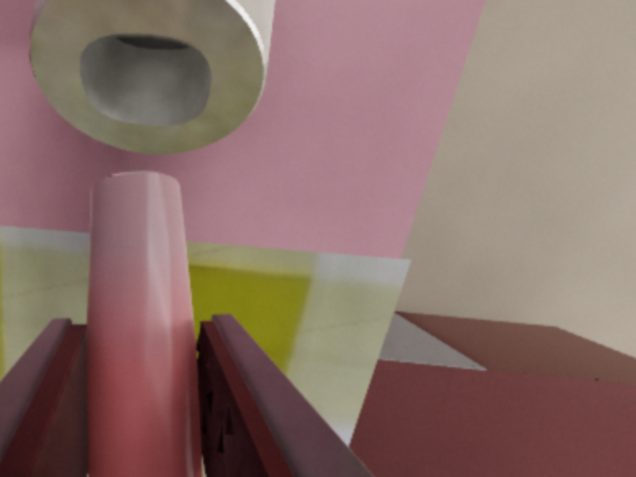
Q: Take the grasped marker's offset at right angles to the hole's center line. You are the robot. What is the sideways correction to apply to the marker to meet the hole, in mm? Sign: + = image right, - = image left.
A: -0.9 mm

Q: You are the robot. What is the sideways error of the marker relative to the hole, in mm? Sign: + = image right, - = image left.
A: +0.9 mm

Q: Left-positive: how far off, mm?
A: -0.9 mm

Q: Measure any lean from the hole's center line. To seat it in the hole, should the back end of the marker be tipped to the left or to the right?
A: left

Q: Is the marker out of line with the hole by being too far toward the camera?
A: No

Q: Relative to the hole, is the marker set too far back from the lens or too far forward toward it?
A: Too far back from the lens, 5.9 mm.
